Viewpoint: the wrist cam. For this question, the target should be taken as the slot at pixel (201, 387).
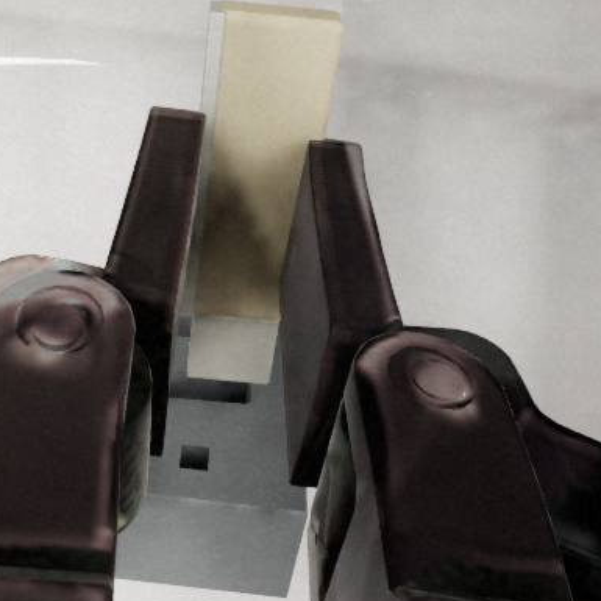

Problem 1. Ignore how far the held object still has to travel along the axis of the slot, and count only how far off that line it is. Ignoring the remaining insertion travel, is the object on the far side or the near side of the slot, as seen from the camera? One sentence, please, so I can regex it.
It is on the near side.

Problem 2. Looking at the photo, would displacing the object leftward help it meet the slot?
Yes

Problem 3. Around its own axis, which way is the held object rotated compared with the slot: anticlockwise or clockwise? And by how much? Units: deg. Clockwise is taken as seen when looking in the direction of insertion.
1.6° anticlockwise

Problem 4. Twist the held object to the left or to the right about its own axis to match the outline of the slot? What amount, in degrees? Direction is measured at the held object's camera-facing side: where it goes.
1.6° left

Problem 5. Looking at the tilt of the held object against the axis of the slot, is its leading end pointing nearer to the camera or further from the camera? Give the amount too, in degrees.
3.1° nearer
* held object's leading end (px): [227, 374]
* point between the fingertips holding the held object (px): [253, 182]
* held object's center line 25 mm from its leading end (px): [246, 232]
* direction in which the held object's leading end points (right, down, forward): [-0.09, 0.86, 0.50]
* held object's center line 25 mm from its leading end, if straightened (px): [248, 239]
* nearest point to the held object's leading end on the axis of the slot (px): [209, 323]
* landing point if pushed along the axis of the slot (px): [217, 439]
